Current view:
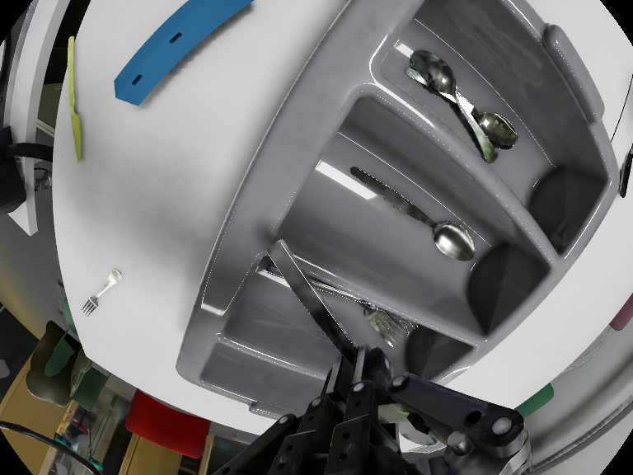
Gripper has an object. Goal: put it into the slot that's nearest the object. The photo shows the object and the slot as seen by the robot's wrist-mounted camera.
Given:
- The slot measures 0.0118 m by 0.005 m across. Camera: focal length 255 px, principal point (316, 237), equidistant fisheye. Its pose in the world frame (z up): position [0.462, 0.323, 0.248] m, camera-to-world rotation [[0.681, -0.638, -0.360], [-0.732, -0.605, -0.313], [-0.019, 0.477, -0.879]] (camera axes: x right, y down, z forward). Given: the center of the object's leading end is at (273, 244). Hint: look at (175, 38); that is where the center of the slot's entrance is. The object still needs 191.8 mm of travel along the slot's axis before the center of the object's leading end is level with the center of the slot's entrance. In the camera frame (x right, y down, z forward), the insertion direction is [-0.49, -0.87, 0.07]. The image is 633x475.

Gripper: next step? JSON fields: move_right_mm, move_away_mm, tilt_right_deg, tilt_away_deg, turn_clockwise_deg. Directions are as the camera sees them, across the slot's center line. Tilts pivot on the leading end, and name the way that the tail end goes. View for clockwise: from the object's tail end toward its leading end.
{"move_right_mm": -0.5, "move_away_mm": 0.5, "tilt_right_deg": -7, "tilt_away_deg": -10, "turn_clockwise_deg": -1}
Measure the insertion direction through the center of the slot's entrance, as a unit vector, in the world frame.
[0.20, 0.86, -0.47]
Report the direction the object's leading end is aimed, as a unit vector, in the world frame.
[0.19, 0.94, -0.27]
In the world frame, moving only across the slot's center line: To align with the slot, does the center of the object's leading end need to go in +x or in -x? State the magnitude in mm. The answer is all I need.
-x, 0.6 mm
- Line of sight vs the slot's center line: 31°
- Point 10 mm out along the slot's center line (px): (177, 43)
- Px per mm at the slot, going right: 1.2
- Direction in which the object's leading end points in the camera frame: [-0.56, -0.82, -0.12]
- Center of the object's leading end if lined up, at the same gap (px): (272, 244)
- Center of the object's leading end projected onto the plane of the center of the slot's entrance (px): (176, 37)
